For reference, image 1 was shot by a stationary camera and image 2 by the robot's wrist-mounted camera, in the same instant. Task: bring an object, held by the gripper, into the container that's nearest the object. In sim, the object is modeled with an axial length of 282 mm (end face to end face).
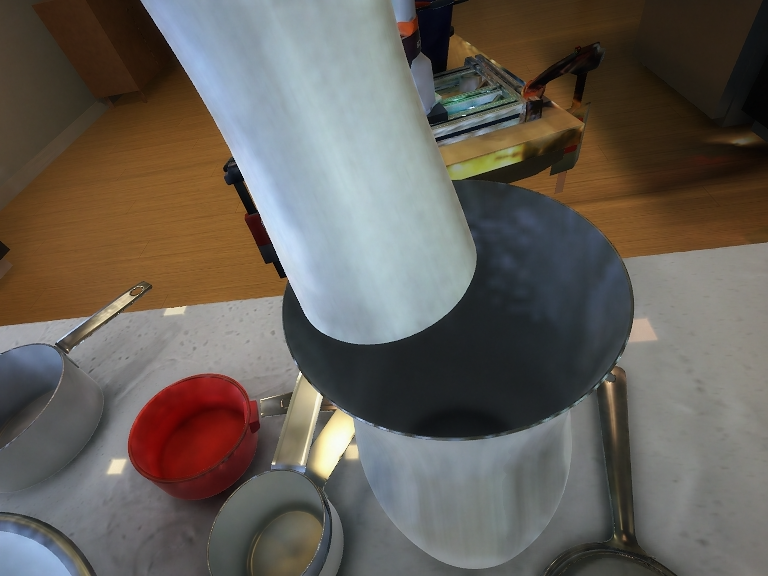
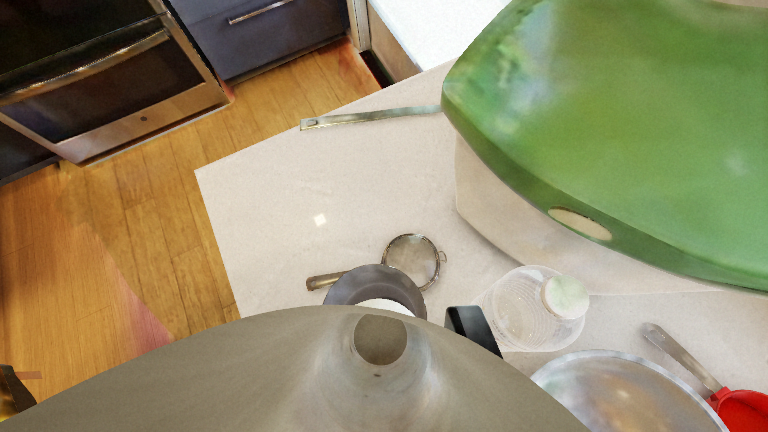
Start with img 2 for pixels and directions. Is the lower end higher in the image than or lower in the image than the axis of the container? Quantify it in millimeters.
11.4 mm lower
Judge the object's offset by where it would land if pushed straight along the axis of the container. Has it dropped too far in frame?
Yes
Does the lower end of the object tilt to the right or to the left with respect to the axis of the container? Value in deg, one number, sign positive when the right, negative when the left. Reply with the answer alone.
-3
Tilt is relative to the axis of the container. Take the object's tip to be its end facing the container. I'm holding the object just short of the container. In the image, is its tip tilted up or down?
Up
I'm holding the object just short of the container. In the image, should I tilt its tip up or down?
Down
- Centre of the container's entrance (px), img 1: [442, 276]
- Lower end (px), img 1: [386, 272]
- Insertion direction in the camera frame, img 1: [0.17, 0.66, 0.73]
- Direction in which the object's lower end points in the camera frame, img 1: [0.29, 0.64, 0.71]
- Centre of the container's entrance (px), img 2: [373, 317]
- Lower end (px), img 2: [381, 333]
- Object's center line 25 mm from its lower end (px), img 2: [381, 335]
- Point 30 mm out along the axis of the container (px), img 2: [369, 312]
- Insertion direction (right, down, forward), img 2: [0.05, 0.38, 0.92]
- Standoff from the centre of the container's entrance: 3.8 mm
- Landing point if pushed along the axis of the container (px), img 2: [381, 333]
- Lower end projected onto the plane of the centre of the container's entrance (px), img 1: [389, 283]
